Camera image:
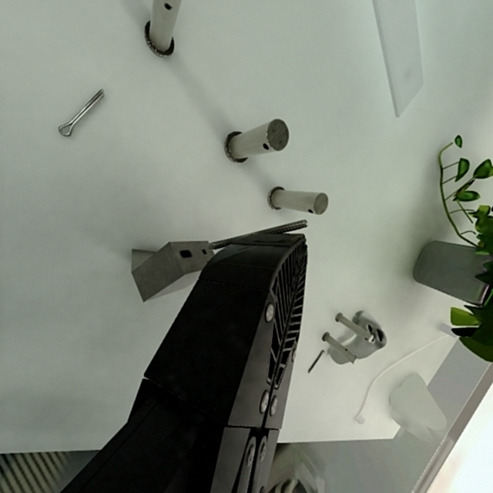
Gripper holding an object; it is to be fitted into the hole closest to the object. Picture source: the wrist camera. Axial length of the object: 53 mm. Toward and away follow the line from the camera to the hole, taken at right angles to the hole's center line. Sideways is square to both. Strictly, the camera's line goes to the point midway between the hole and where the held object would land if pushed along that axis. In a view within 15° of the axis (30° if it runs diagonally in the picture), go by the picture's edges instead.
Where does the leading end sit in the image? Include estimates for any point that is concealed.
x=208, y=247
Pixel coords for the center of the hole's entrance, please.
x=185, y=253
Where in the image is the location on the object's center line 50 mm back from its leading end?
x=300, y=225
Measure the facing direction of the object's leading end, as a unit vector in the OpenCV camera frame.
[-0.94, 0.22, 0.26]
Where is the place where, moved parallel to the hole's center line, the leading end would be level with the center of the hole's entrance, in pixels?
x=186, y=262
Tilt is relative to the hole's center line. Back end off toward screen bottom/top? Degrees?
Toward screen bottom, 19°
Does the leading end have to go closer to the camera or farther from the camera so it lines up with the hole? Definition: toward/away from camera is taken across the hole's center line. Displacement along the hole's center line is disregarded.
Farther
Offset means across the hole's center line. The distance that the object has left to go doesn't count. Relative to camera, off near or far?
Near
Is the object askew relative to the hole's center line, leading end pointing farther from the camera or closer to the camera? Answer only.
Closer
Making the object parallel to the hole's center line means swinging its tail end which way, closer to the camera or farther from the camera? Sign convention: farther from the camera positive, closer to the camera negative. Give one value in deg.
-3
